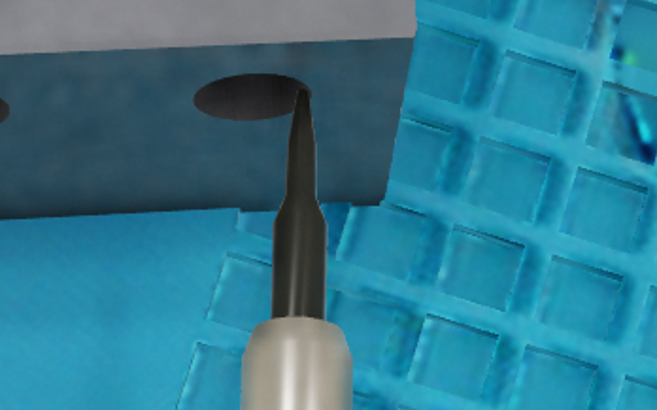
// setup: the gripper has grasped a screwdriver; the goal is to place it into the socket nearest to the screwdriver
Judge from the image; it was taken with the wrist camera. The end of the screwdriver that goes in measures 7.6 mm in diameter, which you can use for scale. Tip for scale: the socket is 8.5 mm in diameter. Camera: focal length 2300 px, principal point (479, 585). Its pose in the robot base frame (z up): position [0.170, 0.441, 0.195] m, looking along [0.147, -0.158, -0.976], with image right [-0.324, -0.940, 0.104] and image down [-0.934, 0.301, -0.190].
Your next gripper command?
Tilt the screwdriver's rear end 5° right and 3° farther from the camera, pivoting on its leading end. Shift the screwdriver 3.6 mm left and 3.1 mm farther from the camera. Then slide it straight in.
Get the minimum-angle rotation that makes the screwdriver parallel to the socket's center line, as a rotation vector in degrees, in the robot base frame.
[-1, -3, 6]
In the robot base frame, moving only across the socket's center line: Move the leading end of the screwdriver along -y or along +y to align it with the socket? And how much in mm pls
3.3 mm +y
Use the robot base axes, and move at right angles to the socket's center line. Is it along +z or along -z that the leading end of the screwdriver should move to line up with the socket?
-z
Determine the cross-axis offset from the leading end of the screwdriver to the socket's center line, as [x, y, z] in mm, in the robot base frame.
[0.8, 3.3, -3.3]
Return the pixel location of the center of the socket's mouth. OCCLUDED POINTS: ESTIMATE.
(252, 97)
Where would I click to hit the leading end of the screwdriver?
(302, 91)
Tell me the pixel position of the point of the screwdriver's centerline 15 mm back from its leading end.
(298, 291)
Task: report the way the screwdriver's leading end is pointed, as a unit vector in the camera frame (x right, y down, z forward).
[0.00, -0.97, 0.24]
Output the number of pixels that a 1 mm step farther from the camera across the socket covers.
5.5
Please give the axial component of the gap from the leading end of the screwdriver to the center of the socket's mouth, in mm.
1.1
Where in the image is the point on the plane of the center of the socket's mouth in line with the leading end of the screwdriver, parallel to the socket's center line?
(301, 76)
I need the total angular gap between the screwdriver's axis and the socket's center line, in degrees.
6
